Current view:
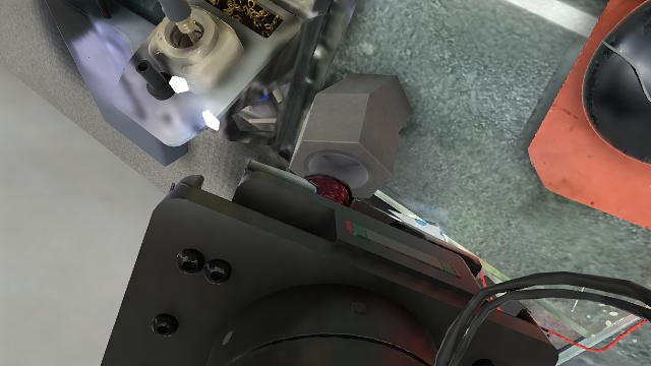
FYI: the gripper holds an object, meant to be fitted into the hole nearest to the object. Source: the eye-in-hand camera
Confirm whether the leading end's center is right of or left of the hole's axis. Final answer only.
left
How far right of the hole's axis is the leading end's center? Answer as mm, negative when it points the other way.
-4.6
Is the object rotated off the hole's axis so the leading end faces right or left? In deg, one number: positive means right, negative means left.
-1
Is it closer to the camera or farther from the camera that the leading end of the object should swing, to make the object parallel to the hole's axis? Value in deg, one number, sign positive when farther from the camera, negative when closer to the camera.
-13
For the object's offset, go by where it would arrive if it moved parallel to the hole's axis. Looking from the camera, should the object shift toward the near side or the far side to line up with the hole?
Near side
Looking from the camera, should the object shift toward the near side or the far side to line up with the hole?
Near side
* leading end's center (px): (323, 194)
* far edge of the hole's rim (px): (333, 187)
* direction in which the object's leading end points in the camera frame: [0.16, -0.69, 0.71]
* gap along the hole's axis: 13.4 mm
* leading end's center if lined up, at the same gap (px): (332, 193)
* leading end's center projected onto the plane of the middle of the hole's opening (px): (328, 172)
